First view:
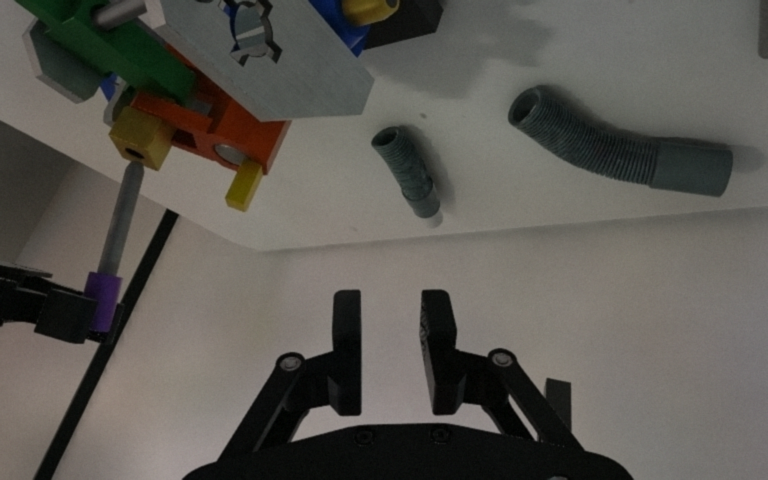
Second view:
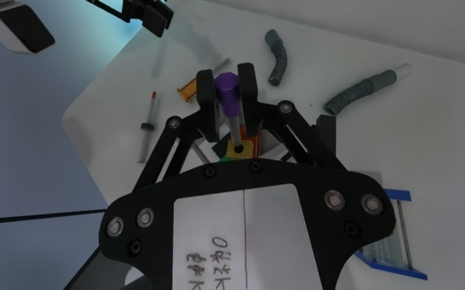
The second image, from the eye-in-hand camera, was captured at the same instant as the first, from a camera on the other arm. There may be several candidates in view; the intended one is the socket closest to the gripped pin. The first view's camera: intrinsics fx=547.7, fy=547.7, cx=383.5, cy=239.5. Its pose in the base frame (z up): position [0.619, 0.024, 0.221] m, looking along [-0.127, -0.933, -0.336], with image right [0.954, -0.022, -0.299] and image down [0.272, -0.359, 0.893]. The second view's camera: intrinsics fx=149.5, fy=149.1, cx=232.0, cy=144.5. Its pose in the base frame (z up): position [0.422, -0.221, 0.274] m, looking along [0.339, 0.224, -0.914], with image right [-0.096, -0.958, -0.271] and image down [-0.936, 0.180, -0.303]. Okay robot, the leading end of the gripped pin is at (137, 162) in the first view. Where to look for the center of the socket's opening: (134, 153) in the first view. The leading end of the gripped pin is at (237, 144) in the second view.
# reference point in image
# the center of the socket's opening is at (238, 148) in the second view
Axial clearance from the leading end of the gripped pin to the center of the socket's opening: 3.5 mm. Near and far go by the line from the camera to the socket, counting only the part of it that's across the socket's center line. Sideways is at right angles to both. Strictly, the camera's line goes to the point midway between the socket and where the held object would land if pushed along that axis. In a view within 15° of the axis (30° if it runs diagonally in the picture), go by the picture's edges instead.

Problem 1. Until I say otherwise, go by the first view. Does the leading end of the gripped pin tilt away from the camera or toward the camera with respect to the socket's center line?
toward
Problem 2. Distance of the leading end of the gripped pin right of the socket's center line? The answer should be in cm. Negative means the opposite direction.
0.28
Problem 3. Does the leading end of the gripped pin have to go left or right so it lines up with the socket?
left
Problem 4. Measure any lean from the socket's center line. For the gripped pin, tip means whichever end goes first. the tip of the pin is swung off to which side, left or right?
left
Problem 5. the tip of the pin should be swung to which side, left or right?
right
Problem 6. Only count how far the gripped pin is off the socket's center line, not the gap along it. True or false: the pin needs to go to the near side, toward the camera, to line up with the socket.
False
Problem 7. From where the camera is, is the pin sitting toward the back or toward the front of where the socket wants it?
front
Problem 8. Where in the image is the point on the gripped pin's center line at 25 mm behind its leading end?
(122, 215)
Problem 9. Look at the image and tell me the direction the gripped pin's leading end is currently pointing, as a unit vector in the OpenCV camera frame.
[0.18, -0.97, 0.18]
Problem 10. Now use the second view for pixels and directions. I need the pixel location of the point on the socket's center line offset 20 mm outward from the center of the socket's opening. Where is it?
(233, 142)
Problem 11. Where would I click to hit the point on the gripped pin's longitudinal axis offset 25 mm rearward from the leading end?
(235, 130)
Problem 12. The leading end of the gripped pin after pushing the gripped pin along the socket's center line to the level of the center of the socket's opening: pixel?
(238, 145)
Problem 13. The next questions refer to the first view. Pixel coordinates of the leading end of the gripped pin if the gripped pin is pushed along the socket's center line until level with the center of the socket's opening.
(141, 155)
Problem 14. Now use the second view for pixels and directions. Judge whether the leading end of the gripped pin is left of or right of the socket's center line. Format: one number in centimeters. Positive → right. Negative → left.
-0.05
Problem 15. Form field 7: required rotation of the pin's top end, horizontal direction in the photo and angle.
Left, 10°
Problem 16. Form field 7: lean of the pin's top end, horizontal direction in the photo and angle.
Right, 10°
